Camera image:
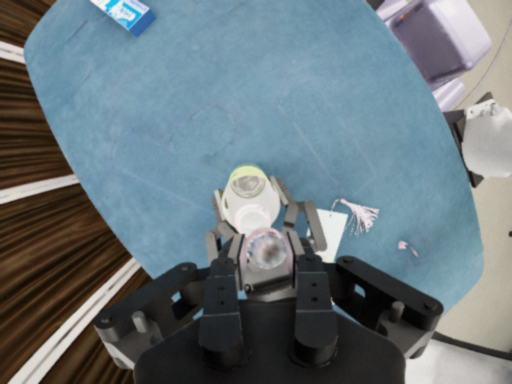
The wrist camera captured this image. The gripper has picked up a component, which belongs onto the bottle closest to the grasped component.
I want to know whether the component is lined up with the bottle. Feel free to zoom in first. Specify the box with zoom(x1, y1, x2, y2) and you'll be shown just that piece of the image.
zoom(220, 170, 320, 270)
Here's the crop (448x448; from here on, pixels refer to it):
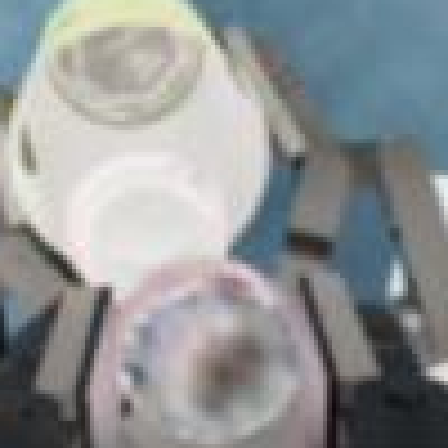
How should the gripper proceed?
Shift the component 9.1 mm left and 5.9 mm toward the camera. Then push it straight on.
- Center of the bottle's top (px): (149, 244)
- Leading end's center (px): (205, 341)
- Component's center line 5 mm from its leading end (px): (205, 354)
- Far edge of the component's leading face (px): (205, 420)
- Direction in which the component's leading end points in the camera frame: [0.03, -0.20, 0.98]
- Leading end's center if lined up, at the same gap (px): (145, 306)
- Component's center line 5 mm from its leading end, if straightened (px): (206, 354)
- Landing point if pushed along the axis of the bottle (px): (200, 274)
